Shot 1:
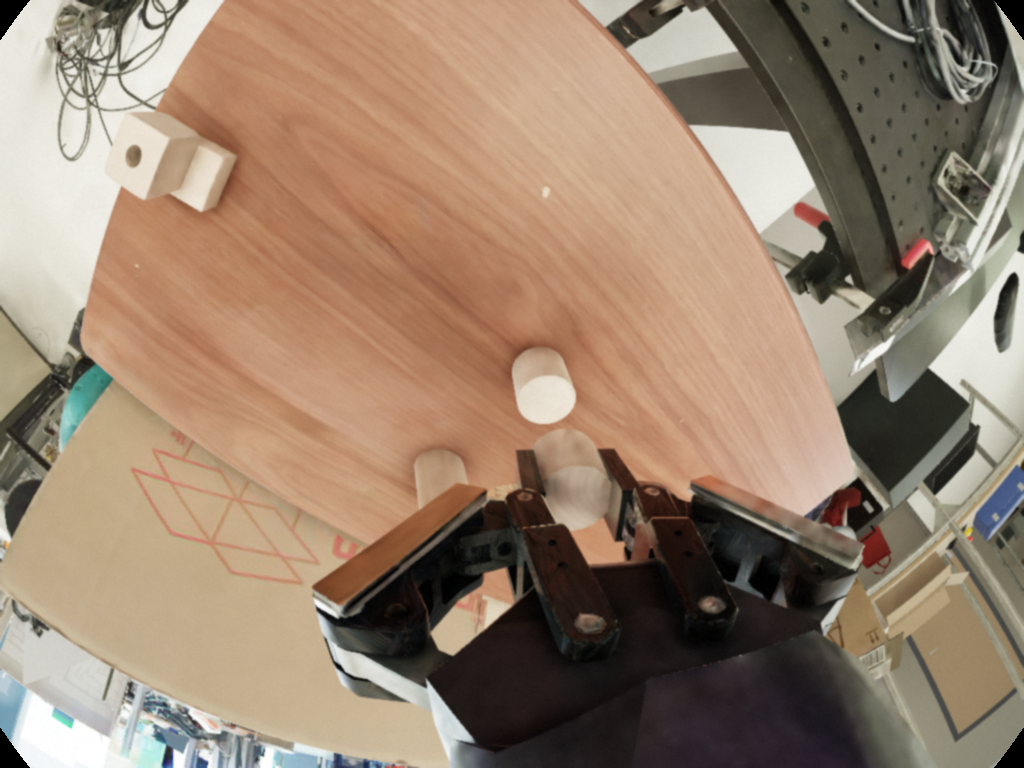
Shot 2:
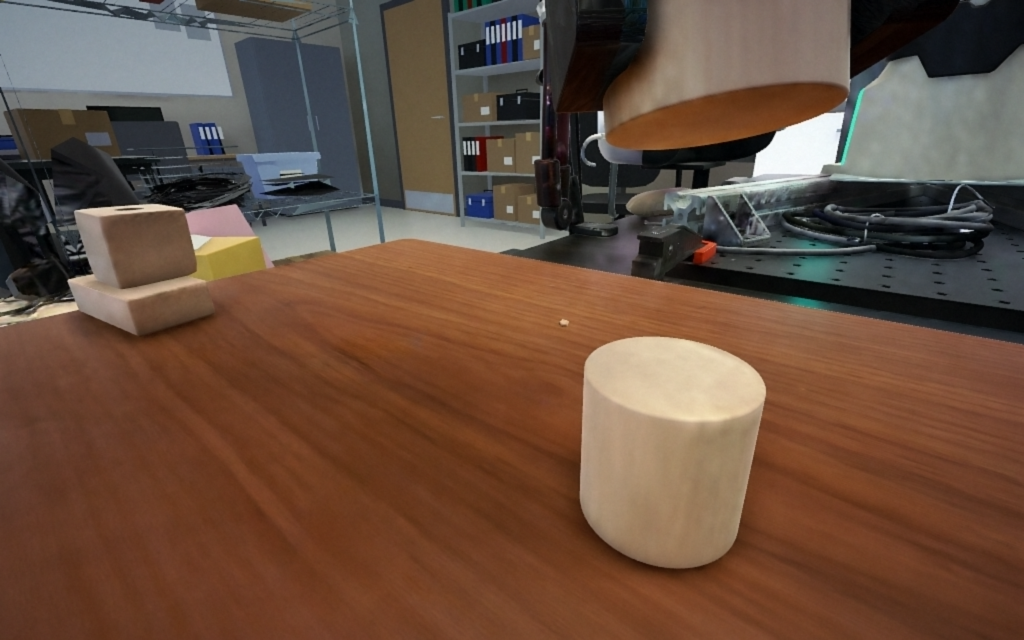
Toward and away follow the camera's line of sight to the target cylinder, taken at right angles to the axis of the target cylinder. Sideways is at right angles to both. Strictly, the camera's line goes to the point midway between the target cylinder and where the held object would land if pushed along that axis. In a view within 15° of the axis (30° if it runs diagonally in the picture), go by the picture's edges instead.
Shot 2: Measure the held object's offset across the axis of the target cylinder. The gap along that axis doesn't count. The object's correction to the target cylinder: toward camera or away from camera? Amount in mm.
Away from camera, 2.2 mm.
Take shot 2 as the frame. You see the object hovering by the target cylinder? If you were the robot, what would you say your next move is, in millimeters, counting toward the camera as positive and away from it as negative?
-2.2 mm
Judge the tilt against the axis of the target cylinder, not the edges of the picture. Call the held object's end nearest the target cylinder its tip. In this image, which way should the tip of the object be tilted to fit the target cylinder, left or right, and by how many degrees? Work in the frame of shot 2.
Left, 8.4 degrees
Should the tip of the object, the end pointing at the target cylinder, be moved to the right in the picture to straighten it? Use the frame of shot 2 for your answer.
No
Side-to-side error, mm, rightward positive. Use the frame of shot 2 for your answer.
2.1 mm
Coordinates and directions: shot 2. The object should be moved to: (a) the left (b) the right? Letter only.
a
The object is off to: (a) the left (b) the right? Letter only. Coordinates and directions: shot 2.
b
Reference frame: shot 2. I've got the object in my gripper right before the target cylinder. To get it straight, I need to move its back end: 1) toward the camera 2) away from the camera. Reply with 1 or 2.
1
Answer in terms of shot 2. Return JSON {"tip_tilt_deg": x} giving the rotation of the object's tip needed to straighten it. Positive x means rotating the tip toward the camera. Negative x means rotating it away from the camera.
{"tip_tilt_deg": -11.4}
